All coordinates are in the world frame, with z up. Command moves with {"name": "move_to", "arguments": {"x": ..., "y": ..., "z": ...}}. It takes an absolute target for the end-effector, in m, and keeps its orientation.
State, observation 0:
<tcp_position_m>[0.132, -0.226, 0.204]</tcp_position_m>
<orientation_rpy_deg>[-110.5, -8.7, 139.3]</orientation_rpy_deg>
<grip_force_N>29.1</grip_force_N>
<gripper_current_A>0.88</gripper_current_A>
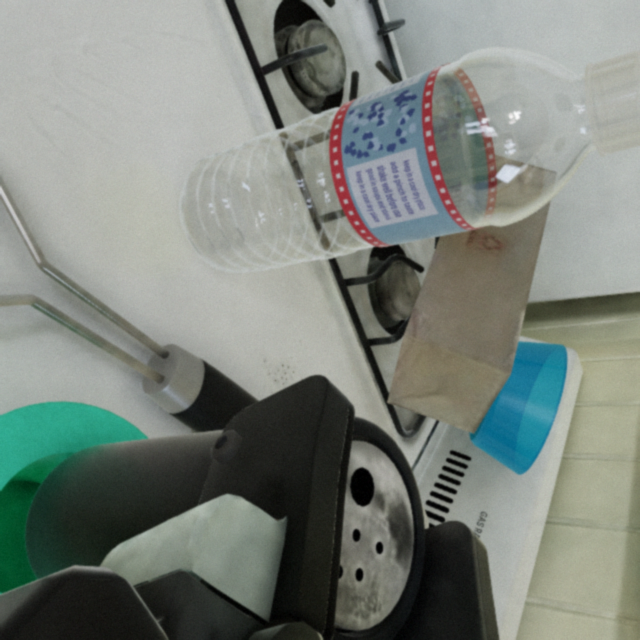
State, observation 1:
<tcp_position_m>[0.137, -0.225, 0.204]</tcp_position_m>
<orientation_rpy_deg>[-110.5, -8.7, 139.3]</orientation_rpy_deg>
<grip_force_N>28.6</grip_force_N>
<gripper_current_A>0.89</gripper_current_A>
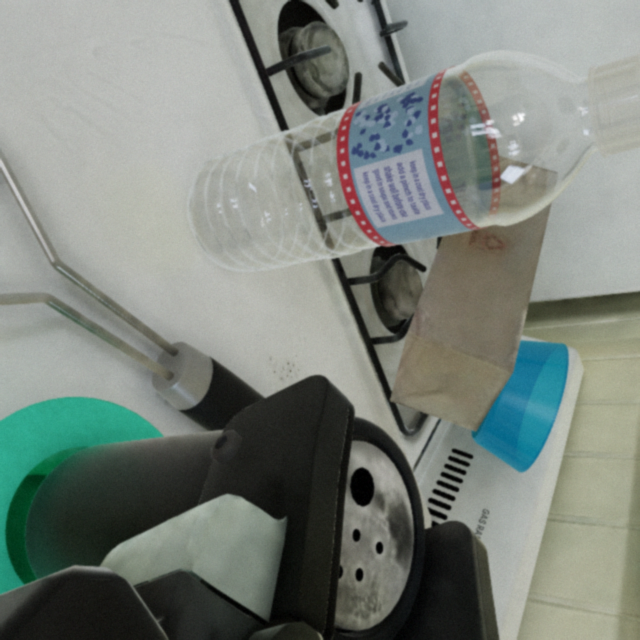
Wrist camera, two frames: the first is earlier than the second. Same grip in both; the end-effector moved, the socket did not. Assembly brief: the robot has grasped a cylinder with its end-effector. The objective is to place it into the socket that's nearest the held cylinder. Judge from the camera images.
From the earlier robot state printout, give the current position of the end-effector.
[0.137, -0.225, 0.204]

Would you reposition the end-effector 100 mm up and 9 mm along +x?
{"name": "move_to", "arguments": {"x": 0.146, "y": -0.225, "z": 0.304}}
